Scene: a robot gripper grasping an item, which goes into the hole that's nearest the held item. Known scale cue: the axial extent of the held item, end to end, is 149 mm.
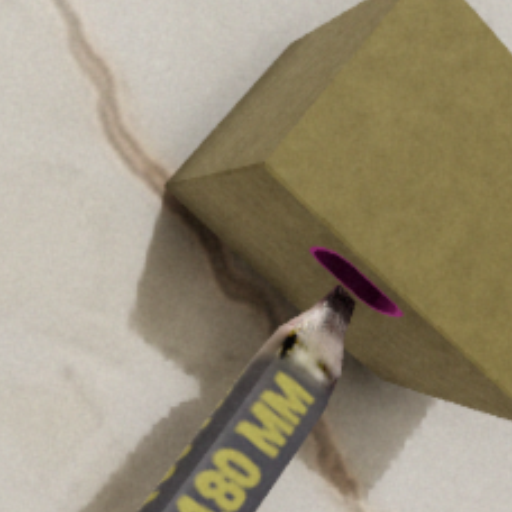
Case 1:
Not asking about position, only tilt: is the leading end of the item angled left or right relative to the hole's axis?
Left
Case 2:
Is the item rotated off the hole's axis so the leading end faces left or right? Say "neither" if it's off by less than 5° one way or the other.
neither
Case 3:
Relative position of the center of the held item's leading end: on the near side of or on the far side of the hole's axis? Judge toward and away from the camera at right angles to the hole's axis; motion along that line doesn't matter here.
Far side
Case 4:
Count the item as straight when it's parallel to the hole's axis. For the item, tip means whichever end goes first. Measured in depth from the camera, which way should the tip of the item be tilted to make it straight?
Toward the camera
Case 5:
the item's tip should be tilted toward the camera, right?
yes
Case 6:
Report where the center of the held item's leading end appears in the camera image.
[346, 294]
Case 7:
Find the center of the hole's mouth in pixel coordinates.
[355, 282]
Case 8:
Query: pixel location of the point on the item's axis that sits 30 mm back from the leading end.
[244, 443]
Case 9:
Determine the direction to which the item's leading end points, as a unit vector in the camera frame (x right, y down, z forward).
[0.53, -0.57, 0.63]
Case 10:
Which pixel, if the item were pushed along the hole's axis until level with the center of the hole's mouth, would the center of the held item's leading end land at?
[351, 287]
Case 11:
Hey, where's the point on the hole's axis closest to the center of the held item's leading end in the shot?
[350, 290]
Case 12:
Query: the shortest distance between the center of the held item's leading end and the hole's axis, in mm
4 mm
